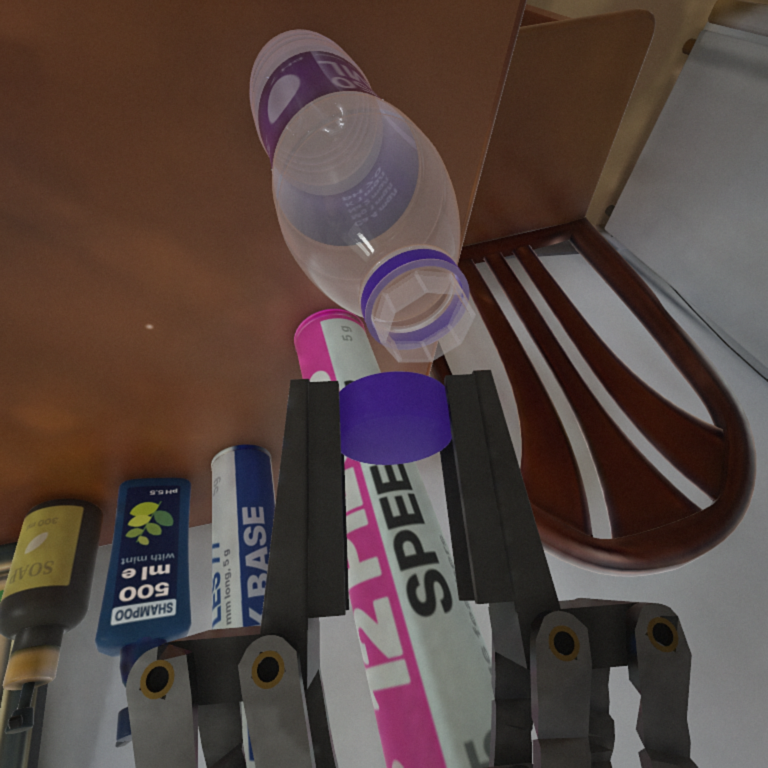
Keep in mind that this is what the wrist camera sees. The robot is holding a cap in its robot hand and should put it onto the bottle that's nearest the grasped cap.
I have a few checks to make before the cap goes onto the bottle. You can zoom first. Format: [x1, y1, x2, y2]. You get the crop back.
[260, 260, 580, 580]
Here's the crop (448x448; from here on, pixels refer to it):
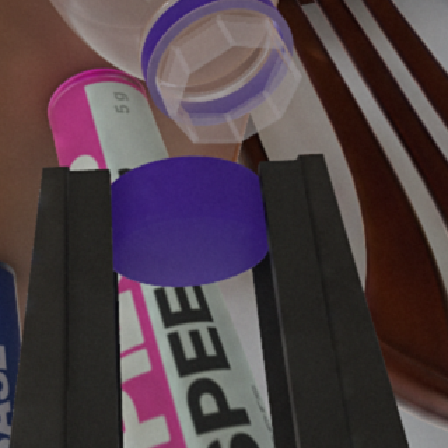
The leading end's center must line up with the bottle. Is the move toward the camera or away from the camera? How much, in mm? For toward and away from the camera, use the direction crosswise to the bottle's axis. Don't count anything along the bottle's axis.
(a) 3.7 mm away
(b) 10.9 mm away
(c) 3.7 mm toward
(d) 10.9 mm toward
d
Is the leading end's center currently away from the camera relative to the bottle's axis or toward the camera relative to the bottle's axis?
away
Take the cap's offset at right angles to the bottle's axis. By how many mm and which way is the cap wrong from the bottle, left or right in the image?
18.1 mm left
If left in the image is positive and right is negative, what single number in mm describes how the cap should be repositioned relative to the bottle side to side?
-18.1 mm
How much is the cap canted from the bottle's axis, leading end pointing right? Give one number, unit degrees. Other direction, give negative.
14
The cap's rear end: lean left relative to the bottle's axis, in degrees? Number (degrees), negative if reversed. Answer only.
14
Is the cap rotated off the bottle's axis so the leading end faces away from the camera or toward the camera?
toward
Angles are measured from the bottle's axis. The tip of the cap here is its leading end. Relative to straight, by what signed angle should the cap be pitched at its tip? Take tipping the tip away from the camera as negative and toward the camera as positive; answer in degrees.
-4°
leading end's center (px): (183, 202)
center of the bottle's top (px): (236, 95)
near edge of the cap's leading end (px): (156, 159)
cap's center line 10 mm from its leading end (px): (188, 247)
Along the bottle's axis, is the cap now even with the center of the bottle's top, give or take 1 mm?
no
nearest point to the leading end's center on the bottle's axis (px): (255, 131)
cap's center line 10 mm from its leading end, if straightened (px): (198, 241)
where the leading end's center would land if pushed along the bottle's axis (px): (169, 166)
